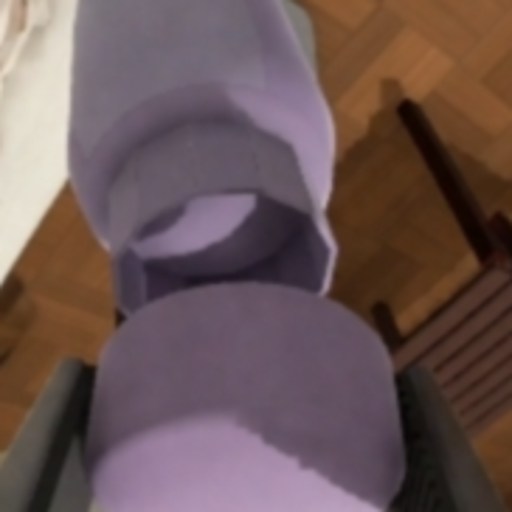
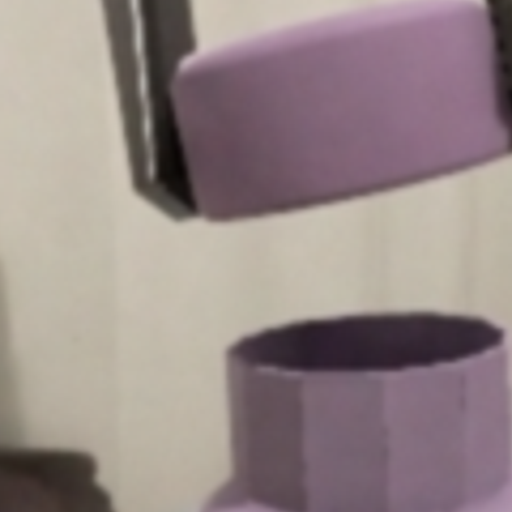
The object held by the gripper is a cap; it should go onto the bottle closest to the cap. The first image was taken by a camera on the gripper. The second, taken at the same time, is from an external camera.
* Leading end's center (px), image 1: [244, 378]
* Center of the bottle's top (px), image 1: [224, 277]
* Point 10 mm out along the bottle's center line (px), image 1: [231, 311]
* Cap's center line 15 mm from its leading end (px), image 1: [244, 446]
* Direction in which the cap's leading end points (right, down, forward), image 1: [0.01, -0.73, 0.68]
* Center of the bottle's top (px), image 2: [370, 341]
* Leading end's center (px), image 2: [362, 184]
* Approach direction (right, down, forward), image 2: [0.08, 1.00, 0.02]
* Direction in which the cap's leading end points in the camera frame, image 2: [0.23, 0.97, -0.03]
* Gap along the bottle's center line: 0.027 m
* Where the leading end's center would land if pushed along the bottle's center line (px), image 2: [371, 341]
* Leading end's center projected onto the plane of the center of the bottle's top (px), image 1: [225, 278]
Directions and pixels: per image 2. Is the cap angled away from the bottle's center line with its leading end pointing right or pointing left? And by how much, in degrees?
9° right
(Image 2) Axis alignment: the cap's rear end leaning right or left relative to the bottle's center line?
Left
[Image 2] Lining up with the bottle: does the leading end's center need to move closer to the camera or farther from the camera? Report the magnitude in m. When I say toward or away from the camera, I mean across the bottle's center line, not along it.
0.000 m
